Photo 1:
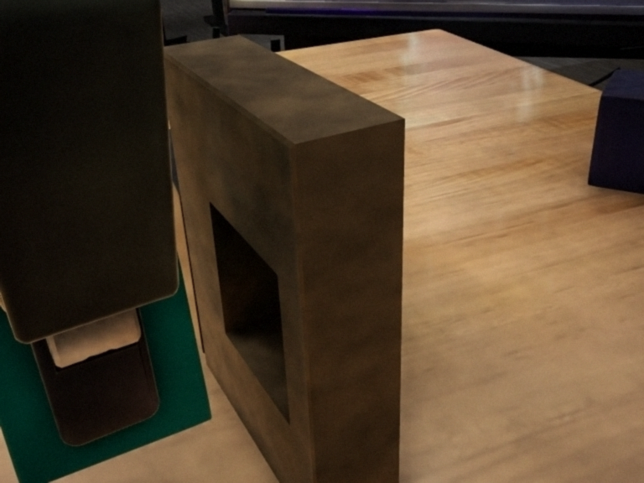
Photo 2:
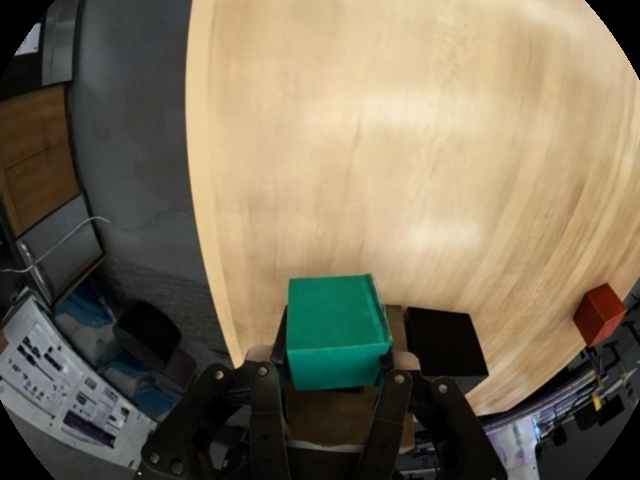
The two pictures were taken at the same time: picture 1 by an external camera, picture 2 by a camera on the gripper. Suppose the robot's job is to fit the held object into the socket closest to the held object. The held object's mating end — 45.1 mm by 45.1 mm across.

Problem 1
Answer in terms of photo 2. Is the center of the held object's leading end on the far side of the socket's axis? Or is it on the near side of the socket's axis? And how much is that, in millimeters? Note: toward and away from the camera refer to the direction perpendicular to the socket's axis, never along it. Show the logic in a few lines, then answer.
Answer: Photo 2: leading end at (332, 355), socket at (332, 360)
Photo 1: leading end at (169, 306), socket at (247, 308)
Let g be the gap along the axis, d the offset away from photo 2's camera, and s the offset to the right in photo 2
s ≈ 0.1 mm
In photo 2 it looks 3.1 mm out along the axis: 0.49 g + 0.87 d = 3.1
In photo 1 it looks 18.8 mm out along the axis: 0.96 g + 0.15 d + 0.22 s = 18.8
Solving: g = 20.8 mm, d = -8.2 mm
=> 8.2 mm to the near side
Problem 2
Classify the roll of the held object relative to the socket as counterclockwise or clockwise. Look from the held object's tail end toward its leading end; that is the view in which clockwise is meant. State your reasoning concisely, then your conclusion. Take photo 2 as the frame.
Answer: Across its leading end, its midline runs from (294, 356) to (369, 351)
Matched to the socket, that would run from (295, 350) to (370, 357)
So it's rolled about 11° counterclockwise
=> Counterclockwise
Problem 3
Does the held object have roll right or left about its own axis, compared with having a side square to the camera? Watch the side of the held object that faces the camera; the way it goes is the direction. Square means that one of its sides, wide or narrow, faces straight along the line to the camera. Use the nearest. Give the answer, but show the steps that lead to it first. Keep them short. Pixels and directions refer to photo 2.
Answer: Across its leading end, its midline runs from (294, 356) to (369, 351)
Square to the camera, that would run from (295, 352) to (370, 356)
So it's rolled about 9° right
=> Right
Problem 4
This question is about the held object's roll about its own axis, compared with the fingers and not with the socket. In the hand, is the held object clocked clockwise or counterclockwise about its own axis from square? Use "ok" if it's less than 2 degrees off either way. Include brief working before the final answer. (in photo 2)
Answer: Across its leading end, its midline runs from (294, 356) to (369, 351)
Square in the fingers, that would run from (295, 351) to (370, 356)
So it's rolled about 9° counterclockwise
=> Counterclockwise
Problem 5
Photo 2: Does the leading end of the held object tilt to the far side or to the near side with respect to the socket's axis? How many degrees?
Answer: 0 degrees
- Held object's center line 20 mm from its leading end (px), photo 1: (91, 330)
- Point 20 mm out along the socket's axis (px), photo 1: (177, 331)
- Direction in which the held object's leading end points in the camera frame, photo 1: [0.88, -0.26, 0.40]
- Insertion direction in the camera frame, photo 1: [0.88, -0.26, 0.39]
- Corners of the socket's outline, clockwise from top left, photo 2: (303, 329), (366, 335), (365, 393), (290, 386)
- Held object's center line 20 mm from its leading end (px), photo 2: (333, 336)
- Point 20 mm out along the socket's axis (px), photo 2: (333, 344)
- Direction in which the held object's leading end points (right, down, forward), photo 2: [0.00, 0.84, 0.54]
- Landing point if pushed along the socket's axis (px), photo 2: (331, 370)
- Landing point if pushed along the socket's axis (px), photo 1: (244, 283)
